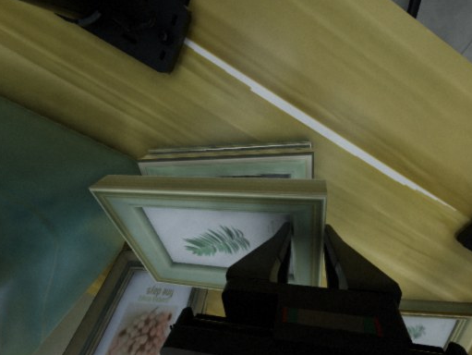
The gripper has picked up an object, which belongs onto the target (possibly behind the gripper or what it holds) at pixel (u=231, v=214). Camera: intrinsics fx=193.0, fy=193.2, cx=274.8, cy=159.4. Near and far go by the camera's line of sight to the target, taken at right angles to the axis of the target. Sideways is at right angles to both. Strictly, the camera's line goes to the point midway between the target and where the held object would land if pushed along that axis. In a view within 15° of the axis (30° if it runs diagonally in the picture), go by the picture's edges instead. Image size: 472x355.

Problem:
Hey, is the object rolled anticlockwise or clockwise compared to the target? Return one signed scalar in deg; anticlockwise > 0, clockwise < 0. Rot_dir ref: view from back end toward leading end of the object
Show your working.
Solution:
Across its leading end, its midline runs from (141,228) to (321,241)
Matched to the target, that would run from (141,227) to (321,242)
So it's rolled about 0°
Final answer: 0
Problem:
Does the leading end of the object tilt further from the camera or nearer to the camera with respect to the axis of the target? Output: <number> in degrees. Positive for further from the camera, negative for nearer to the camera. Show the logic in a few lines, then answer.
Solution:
If it were straight, the object would be seen about 43° from end-on
It's seen about 56° from end-on
Its back end leans 56 - 43 = 13° further from the camera, so its leading end points nearer to the camera
Final answer: -13
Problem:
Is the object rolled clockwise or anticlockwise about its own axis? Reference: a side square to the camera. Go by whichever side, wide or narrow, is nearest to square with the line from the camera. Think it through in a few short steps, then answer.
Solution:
Across its leading end, its midline runs from (141,228) to (321,241)
Square to the camera, that would run from (131,197) to (309,268)
So it's rolled about 28° anticlockwise
Final answer: anticlockwise
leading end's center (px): (224,234)
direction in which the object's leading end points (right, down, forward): [0.15, -0.51, 0.85]
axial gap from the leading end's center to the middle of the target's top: 32.9 mm
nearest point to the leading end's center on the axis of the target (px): (222,233)
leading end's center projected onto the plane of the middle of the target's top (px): (232,215)
